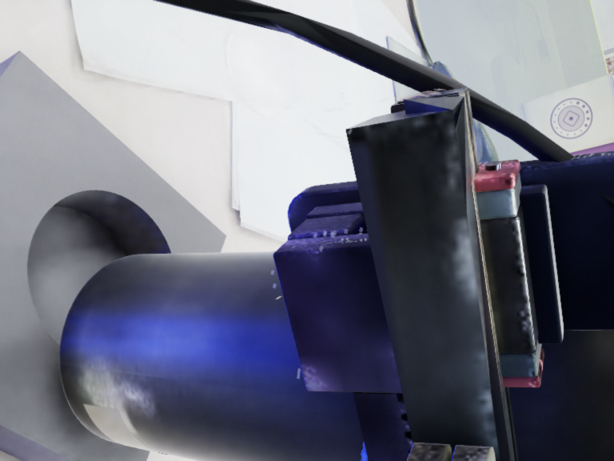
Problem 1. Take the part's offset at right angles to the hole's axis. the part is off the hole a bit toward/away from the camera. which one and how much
toward, 9.6 mm

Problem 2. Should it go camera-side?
No.

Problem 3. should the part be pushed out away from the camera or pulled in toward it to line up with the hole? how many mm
pushed out away from the camera, 9.6 mm

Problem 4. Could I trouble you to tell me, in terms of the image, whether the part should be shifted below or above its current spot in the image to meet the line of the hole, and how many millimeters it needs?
Above, 29.9 mm

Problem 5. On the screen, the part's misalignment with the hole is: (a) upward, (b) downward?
(b) downward

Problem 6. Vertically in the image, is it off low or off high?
Low

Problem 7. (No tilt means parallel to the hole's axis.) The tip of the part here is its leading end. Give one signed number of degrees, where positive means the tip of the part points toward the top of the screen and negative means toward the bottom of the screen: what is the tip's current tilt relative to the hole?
10

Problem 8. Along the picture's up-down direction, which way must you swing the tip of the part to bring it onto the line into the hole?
Downward

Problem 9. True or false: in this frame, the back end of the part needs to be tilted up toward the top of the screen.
True
